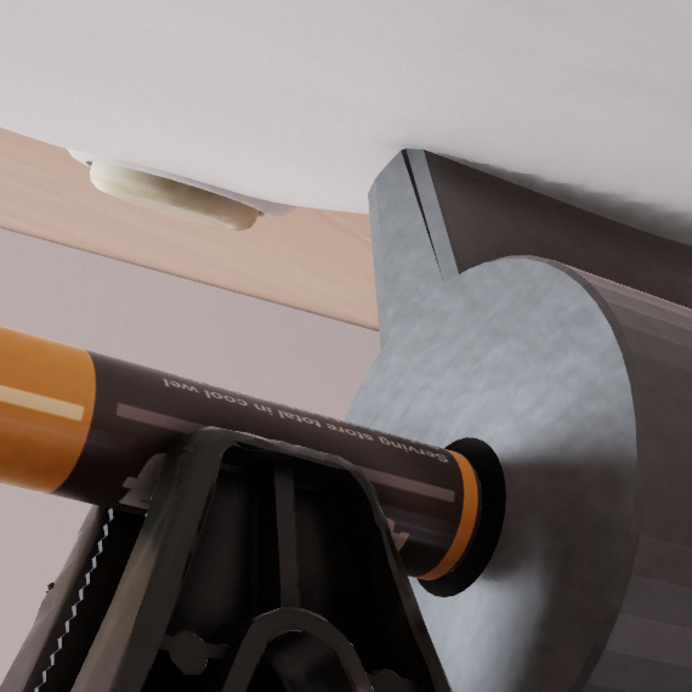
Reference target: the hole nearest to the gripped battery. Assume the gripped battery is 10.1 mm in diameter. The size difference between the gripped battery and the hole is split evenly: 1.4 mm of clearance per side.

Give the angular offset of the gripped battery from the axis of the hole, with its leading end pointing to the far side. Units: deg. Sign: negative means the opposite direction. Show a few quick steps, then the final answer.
Leading end at (447, 517)
30 mm back along its center line: (96, 429)
If it were straight, that would be at (97, 431)
The difference has a component of 0.9 px to the far side
At about 5.83 px/mm, that's 0.9 / 5.83 = 0.2 mm
Its tail end leans asin(0.2 / 30) = 0° that way
Answer: 0

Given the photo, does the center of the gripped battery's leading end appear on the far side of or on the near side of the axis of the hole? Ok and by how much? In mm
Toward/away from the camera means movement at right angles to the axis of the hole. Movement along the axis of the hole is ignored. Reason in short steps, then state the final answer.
Leading end at (447, 517), hole at (455, 516)
Gap along the axis ≈ 2.9 mm
Pushed straight in, it lands at (477, 524)
Its miss has a component of 23.3 px to the near side
Scale that way ≈ 7.27 px/mm
Offset = 23.3 / 7.27 = 3.2 mm
Answer: near side, 3.2 mm

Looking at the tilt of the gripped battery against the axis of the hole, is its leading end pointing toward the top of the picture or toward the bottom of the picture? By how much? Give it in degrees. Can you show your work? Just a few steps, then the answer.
Leading end at (447, 517)
30 mm back along its center line: (96, 429)
If it were straight, that would be at (97, 431)
The difference has a component of 2.4 px toward the top of the picture
At about 14.59 px/mm, that's 2.4 / 14.59 = 0.2 mm
Its tail end leans asin(0.2 / 30) = 0° that way
Answer: 0 degrees

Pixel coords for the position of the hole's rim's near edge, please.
(502, 528)

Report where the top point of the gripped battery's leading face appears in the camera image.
(463, 454)

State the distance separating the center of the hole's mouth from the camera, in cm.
14.6 cm

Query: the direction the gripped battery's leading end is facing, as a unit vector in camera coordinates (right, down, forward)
[0.81, 0.24, 0.54]

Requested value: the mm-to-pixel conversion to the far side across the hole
7.1

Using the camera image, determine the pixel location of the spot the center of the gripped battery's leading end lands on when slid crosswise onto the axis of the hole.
(425, 509)
